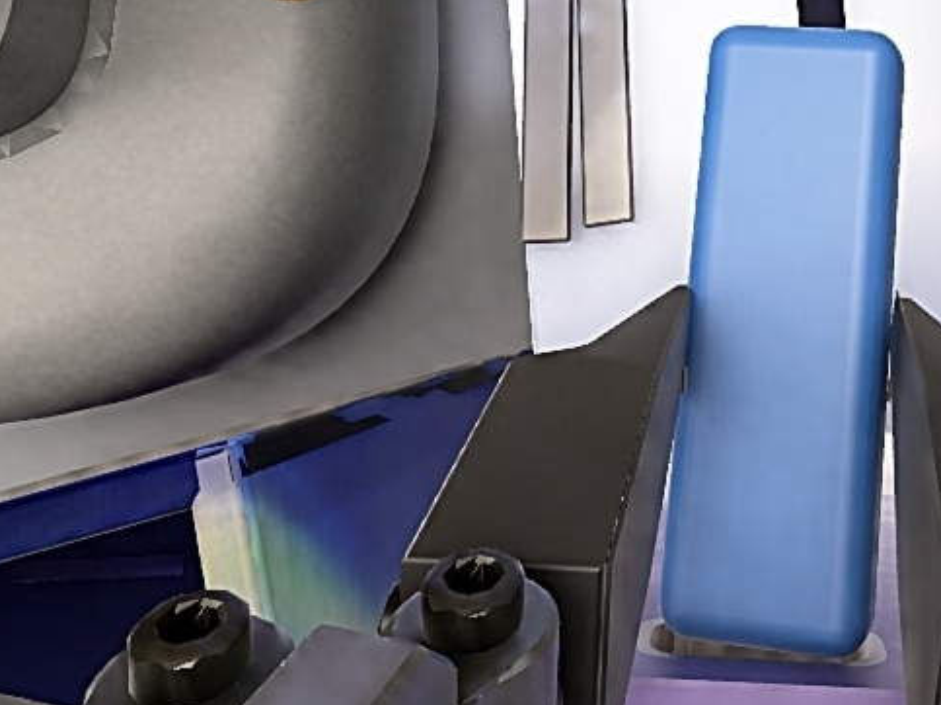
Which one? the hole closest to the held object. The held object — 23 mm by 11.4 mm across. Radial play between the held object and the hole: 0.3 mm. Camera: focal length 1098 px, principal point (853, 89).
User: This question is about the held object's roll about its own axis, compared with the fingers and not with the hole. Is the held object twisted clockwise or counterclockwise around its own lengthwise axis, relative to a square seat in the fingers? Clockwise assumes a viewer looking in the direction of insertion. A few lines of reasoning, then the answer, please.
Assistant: Across its leading end, its midline runs from (671, 633) to (863, 655)
Square in the fingers, that would run from (667, 639) to (863, 648)
So it's rolled about 13° clockwise
Answer: clockwise

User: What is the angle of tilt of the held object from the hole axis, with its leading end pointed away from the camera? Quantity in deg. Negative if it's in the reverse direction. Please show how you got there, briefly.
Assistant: If it were straight, the held object would be seen about 73° from end-on
It's seen about 75° from end-on
Its rear end leans 75 - 73 = 2° farther from the camera, so its leading end points closer to the camera
Answer: -2

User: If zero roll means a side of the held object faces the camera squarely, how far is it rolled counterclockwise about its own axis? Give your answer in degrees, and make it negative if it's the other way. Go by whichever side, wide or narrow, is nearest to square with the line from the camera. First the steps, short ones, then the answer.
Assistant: Across its leading end, its midline runs from (671, 633) to (863, 655)
Square to the camera, that would run from (667, 638) to (864, 649)
So it's rolled about 12° clockwise
Answer: -12

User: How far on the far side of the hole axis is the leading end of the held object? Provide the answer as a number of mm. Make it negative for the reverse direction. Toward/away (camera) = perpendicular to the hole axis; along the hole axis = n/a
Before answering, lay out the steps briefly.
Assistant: Leading end at (766, 644), hole at (760, 640)
Gap along the axis ≈ 0.3 mm
Pushed straight in, it lands at (766, 647)
Its miss has a component of 5.8 px closer to the camera
Scale that way ≈ 2.96 px/mm
Offset = 5.8 / 2.96 = 2.0 mm
Answer: -2.0

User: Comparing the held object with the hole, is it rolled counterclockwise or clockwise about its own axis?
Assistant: clockwise

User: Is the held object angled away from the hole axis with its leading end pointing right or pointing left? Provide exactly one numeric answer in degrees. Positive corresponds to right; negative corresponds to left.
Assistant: 0
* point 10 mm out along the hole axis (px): (768, 543)
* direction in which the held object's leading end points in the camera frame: [-0.07, 0.98, -0.20]
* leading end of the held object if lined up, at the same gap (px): (760, 638)
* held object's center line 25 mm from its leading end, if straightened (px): (786, 403)
